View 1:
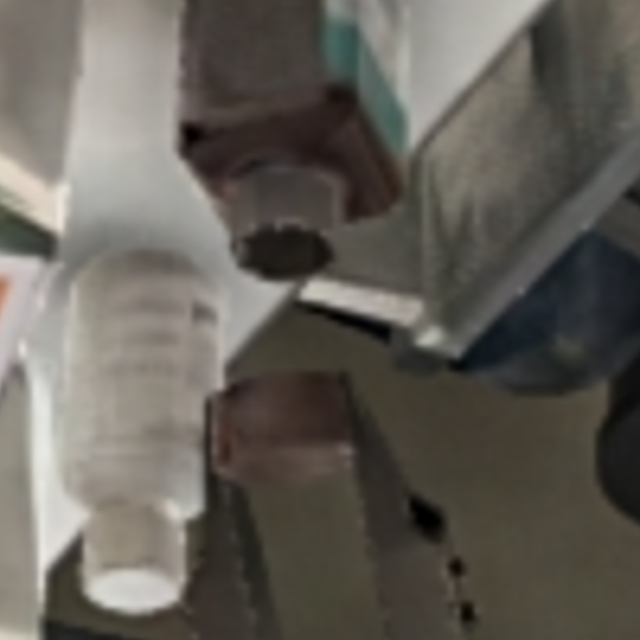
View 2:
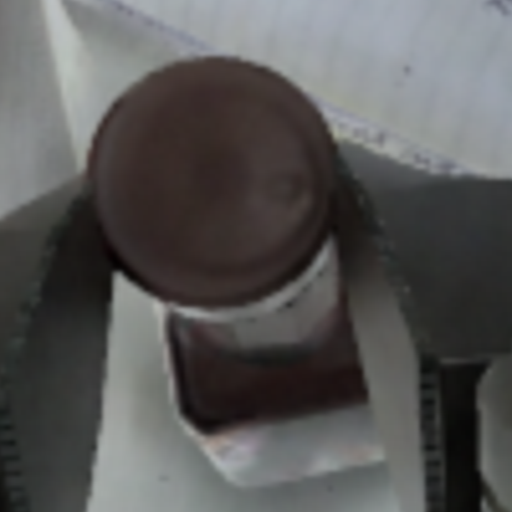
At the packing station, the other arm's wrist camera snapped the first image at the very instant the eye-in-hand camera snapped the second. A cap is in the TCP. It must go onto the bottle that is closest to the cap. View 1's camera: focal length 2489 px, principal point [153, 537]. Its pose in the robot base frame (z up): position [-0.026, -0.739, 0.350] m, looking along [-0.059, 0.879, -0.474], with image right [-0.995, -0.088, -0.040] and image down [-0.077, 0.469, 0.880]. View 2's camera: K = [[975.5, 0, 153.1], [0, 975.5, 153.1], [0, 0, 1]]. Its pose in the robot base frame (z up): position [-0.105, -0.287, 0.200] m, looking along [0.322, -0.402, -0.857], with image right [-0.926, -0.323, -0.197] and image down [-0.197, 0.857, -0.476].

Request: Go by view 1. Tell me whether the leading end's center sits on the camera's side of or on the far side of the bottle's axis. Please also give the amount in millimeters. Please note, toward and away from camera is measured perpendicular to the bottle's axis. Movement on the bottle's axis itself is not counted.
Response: 6.3 mm to the far side
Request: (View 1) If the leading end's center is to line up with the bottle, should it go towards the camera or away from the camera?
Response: towards
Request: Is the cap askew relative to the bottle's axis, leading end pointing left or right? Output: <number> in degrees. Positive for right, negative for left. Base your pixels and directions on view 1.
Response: -6.2
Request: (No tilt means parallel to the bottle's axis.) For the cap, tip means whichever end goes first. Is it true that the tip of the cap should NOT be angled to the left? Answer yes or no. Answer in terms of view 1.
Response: yes
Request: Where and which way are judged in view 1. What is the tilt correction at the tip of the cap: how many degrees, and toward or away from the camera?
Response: 13.2° away from the camera
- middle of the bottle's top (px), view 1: [286, 252]
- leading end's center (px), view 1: [281, 393]
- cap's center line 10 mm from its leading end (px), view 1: [285, 442]
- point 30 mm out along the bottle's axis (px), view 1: [284, 382]
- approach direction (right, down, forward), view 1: [0.04, -0.88, 0.47]
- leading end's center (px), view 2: [222, 204]
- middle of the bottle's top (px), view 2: [259, 250]
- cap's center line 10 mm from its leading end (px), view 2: [216, 186]
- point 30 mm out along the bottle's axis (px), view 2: [234, 153]
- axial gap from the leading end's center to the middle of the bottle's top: 28.4 mm
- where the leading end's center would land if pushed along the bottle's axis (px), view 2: [249, 290]
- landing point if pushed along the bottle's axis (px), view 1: [283, 270]
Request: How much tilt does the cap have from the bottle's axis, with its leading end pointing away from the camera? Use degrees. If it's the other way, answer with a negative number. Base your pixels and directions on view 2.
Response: +14.6
